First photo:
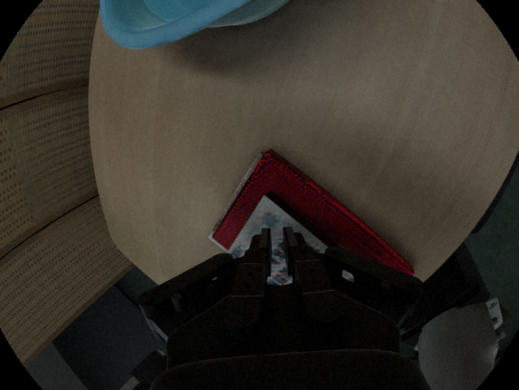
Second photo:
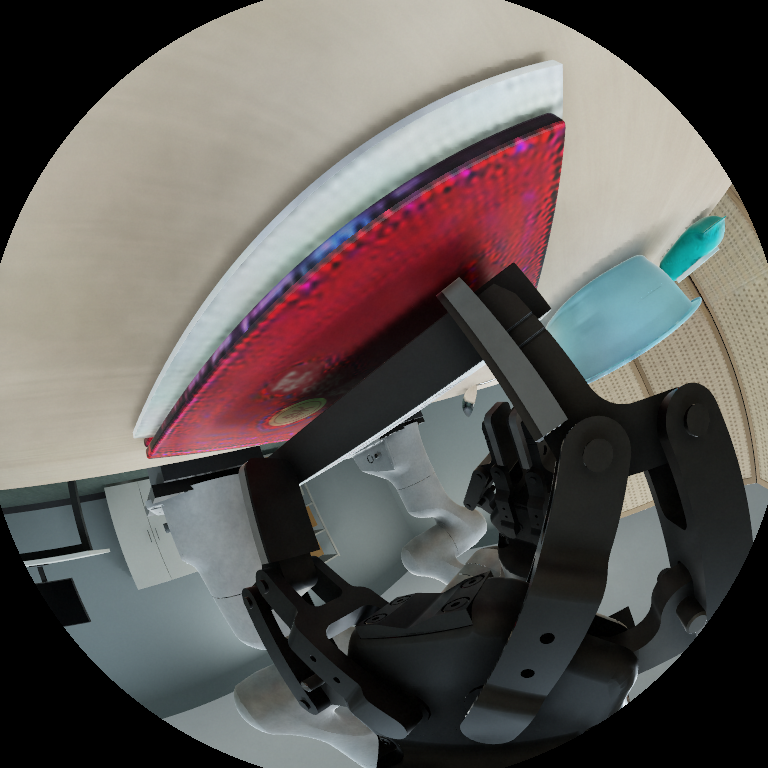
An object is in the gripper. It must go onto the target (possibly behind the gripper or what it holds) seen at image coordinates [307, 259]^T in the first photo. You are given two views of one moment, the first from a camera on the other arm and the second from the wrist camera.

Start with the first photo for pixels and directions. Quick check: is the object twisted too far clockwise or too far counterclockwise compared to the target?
counterclockwise

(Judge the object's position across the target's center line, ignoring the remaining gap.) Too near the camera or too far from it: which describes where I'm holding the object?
Too near the camera.

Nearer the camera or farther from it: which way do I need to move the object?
Farther from it.

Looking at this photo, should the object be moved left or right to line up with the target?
It should be moved right.

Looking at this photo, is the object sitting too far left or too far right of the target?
It's sitting too far left.

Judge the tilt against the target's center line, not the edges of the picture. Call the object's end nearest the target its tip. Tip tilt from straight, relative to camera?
9° away from the camera.
